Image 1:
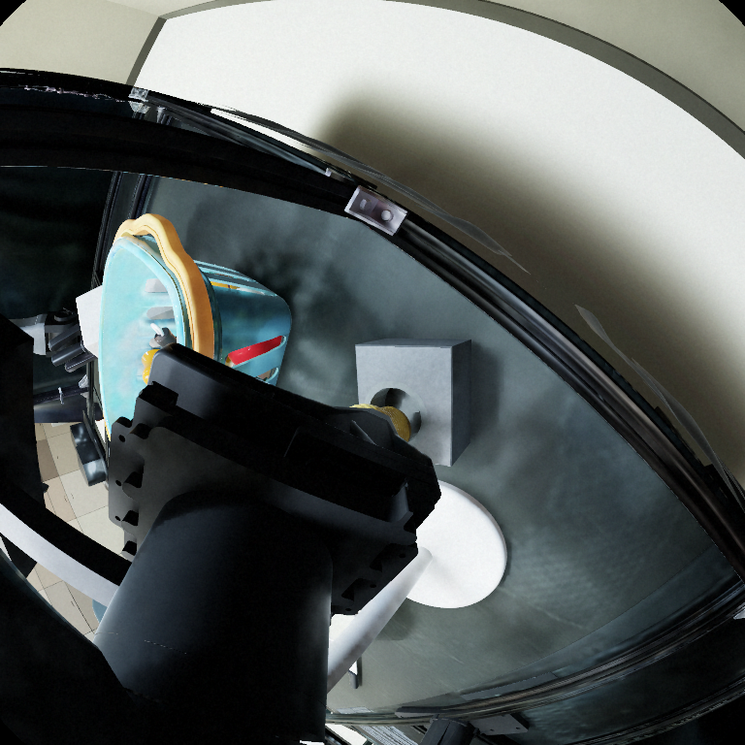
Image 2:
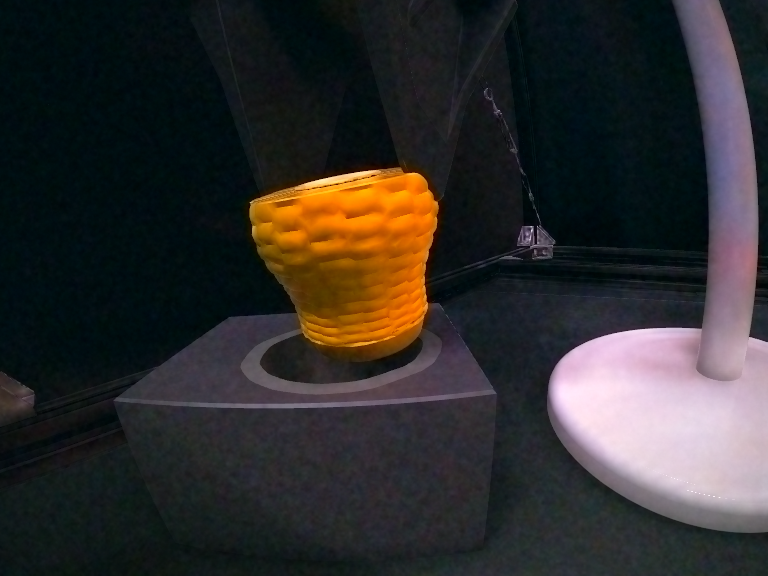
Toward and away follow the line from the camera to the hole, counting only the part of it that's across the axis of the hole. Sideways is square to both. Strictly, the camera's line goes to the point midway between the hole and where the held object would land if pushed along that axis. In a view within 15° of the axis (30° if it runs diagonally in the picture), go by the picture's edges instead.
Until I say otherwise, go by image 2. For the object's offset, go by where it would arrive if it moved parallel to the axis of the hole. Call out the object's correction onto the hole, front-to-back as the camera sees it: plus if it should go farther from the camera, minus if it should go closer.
-2 mm
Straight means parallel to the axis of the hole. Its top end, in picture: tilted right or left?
left
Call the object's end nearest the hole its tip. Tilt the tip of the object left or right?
Left
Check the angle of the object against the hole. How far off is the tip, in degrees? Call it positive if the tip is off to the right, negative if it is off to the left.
+6°
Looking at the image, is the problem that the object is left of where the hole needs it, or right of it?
It's right of it.
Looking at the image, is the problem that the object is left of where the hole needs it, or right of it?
It's right of it.
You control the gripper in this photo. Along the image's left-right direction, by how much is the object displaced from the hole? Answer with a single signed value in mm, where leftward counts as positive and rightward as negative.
-7 mm
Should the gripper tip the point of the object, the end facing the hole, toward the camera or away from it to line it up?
Toward the camera
